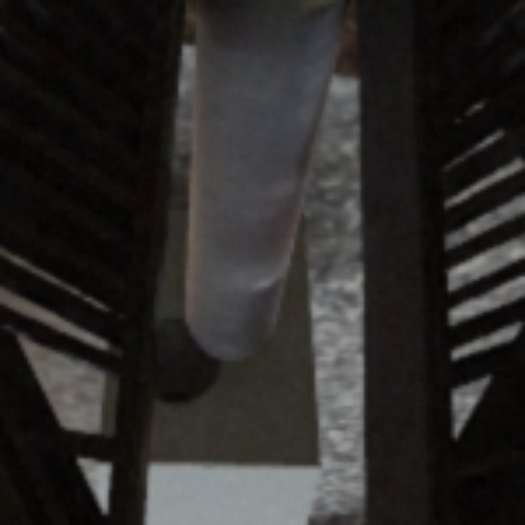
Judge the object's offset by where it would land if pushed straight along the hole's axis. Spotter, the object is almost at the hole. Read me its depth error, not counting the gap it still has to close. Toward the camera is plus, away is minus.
+3.8 mm

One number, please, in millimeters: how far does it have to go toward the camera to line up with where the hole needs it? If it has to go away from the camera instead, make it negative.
-3.8 mm

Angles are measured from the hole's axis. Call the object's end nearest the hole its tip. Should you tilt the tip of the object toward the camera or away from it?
toward

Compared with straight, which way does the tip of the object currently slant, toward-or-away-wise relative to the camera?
Away from the camera

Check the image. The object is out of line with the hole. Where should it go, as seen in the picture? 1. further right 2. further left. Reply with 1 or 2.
2

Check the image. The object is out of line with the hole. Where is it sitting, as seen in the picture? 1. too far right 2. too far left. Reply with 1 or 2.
1

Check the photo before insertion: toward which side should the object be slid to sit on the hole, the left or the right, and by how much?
The left, 9.4 mm
